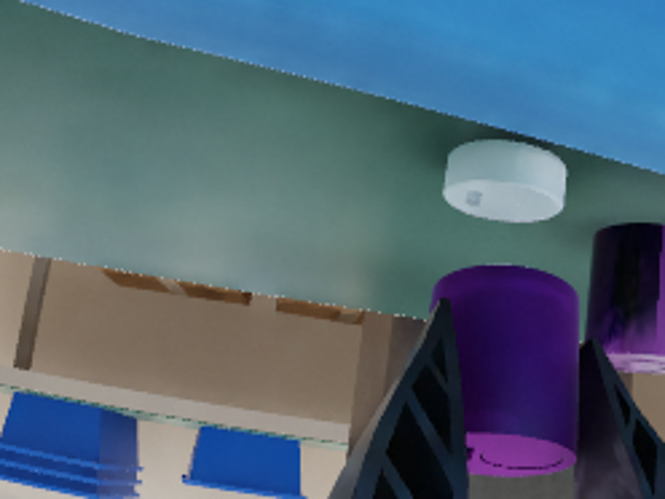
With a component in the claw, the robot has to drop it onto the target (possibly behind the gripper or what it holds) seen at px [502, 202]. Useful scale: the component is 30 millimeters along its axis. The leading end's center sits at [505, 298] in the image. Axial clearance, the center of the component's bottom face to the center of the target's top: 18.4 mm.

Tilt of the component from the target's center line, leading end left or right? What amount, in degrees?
2 degrees left

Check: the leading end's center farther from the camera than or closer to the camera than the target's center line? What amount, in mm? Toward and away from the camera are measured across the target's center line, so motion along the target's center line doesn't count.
0 mm

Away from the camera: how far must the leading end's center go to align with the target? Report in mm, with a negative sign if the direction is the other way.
0

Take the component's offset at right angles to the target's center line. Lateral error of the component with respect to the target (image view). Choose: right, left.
Right

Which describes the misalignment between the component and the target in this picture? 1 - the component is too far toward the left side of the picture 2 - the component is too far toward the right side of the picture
2

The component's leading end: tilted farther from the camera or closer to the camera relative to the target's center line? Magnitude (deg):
13 degrees farther

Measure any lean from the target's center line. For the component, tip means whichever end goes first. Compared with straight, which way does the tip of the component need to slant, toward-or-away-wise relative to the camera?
Toward the camera
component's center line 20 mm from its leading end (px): [499, 401]
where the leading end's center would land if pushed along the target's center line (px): [515, 204]
